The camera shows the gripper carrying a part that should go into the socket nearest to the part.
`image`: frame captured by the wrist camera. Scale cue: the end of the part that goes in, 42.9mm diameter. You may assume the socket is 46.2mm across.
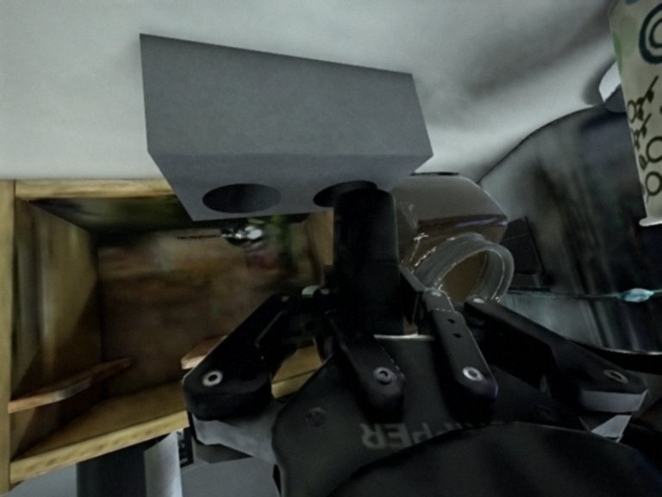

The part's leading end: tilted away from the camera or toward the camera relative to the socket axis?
Away

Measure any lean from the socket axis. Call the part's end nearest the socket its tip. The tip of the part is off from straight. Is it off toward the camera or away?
away

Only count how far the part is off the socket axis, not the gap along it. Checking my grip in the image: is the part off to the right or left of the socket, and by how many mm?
Right, 11.8 mm

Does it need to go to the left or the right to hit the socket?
left

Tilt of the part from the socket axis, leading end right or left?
Right
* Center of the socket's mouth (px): (345, 195)
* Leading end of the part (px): (363, 202)
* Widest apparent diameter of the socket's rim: 66 px
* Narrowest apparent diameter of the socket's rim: 23 px
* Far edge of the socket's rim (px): (348, 205)
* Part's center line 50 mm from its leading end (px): (365, 273)
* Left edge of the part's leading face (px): (333, 204)
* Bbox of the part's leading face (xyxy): [333, 187, 395, 214]
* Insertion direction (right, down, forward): [-0.18, -0.97, 0.16]
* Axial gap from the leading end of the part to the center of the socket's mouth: 8.0 mm
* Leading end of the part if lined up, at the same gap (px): (347, 206)
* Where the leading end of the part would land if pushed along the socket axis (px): (361, 192)
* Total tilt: 12.4°
